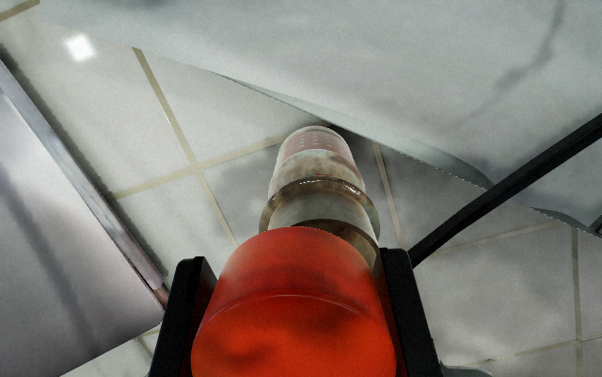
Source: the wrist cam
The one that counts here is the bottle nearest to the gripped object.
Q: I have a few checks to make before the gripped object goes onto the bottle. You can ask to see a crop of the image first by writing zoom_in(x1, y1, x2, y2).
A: zoom_in(150, 97, 430, 377)
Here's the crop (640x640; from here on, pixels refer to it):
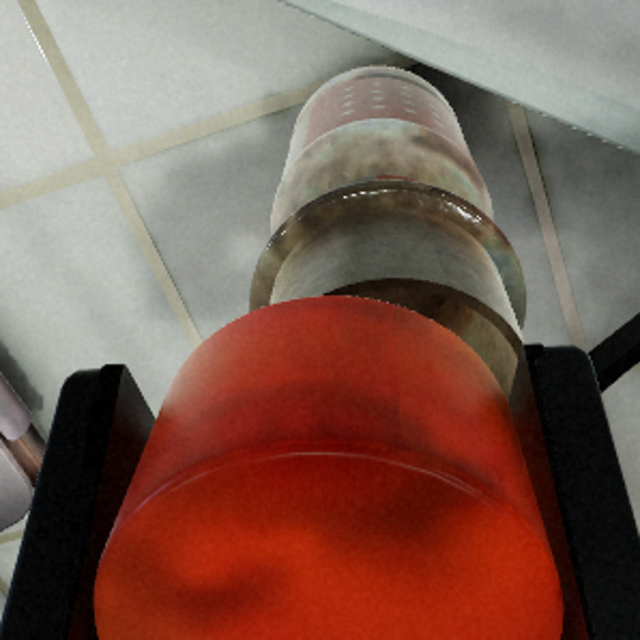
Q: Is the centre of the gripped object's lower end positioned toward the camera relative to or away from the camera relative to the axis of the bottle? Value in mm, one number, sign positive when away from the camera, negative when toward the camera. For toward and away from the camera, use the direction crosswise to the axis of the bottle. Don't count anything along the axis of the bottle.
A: 0
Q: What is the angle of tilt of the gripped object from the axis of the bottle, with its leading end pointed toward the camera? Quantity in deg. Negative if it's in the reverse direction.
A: 0
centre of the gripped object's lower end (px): [335, 449]
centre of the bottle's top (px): [393, 404]
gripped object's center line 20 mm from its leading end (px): [329, 591]
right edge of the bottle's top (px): [538, 403]
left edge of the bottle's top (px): [250, 405]
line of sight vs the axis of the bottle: 38 deg
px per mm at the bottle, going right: 7.6
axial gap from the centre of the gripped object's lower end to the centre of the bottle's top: 9 mm
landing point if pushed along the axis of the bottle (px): [337, 402]
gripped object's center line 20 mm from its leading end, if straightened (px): [329, 593]
